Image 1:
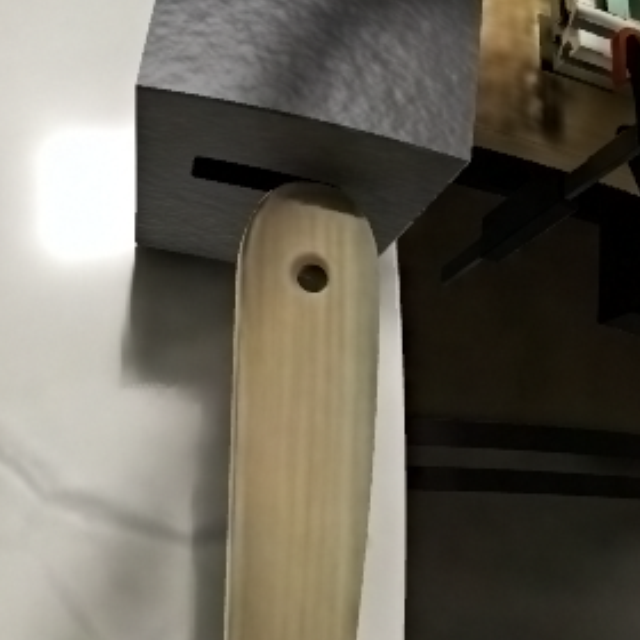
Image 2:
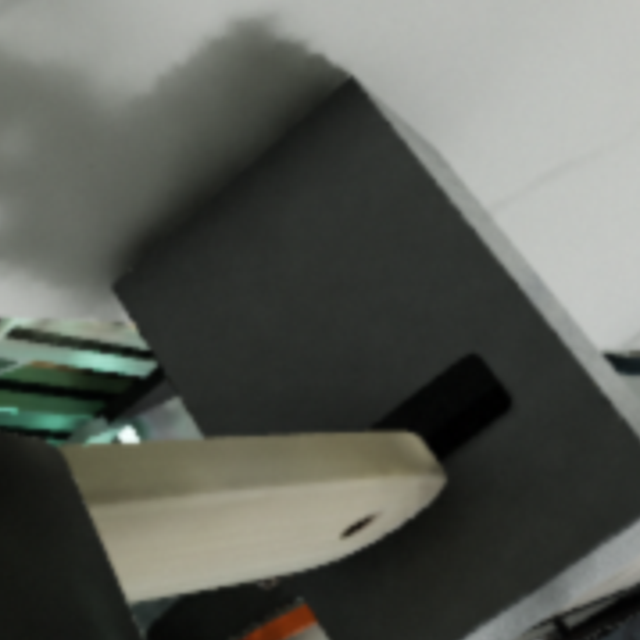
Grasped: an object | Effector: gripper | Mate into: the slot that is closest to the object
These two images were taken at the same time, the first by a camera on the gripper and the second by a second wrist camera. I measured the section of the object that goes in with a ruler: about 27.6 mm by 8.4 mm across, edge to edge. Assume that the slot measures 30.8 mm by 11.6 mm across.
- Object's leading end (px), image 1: [311, 187]
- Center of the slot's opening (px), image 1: [265, 180]
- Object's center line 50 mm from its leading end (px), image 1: [299, 427]
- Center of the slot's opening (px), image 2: [420, 432]
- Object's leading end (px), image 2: [398, 497]
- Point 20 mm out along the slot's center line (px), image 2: [379, 422]
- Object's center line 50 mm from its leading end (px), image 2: [244, 510]
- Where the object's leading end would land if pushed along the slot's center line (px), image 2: [403, 498]
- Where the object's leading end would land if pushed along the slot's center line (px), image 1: [312, 176]
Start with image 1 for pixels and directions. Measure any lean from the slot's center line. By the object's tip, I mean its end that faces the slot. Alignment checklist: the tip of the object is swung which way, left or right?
left
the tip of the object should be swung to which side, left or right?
right
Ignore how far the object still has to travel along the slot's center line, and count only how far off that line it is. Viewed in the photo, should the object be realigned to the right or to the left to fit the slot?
Left
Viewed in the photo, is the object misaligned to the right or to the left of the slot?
Right
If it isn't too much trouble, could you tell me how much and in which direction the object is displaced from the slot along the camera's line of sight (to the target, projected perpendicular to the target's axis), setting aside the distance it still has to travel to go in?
6.1 mm toward the camera
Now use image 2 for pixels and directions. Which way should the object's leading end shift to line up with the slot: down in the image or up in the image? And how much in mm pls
Up, 11.1 mm
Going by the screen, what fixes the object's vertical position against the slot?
Bring it higher
